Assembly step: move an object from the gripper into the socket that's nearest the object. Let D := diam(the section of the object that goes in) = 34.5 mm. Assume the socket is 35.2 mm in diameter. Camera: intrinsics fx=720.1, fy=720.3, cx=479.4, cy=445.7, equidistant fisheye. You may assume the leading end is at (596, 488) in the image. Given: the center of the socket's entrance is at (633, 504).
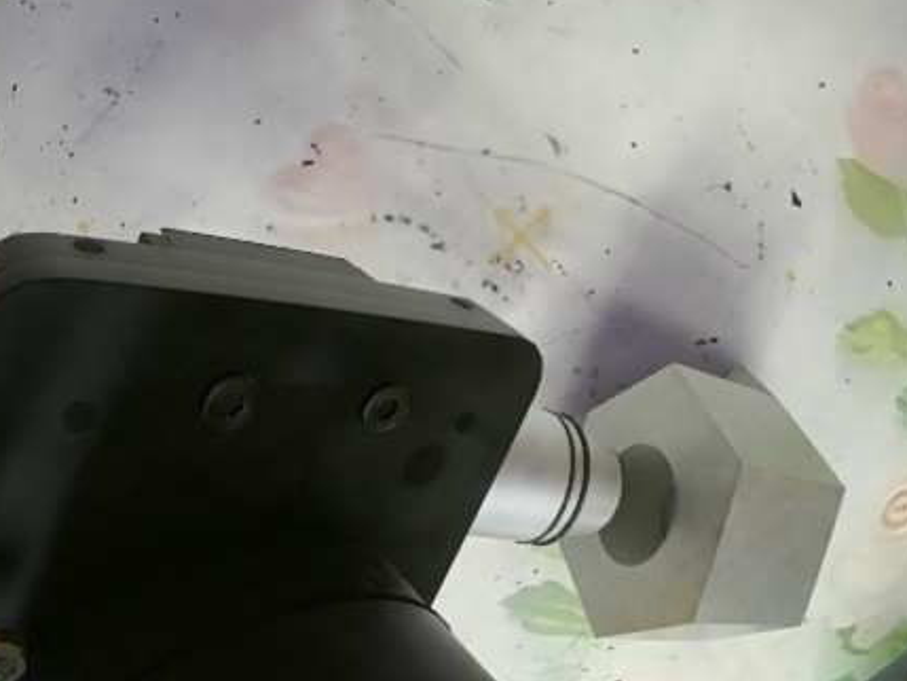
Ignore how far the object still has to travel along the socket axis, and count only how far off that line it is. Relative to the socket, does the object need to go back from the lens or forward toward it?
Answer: Back from the lens, 2.2 mm.

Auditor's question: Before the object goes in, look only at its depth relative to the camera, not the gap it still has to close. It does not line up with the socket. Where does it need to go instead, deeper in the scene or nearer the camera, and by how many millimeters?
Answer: Deeper in the scene, 2.2 mm
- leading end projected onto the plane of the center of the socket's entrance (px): (640, 496)
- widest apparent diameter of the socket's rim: 125 px
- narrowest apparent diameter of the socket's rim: 77 px

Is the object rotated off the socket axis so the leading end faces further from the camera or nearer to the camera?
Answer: further
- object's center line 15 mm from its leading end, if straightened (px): (549, 479)
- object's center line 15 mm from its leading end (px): (551, 479)
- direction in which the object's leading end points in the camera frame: [0.86, 0.18, 0.48]
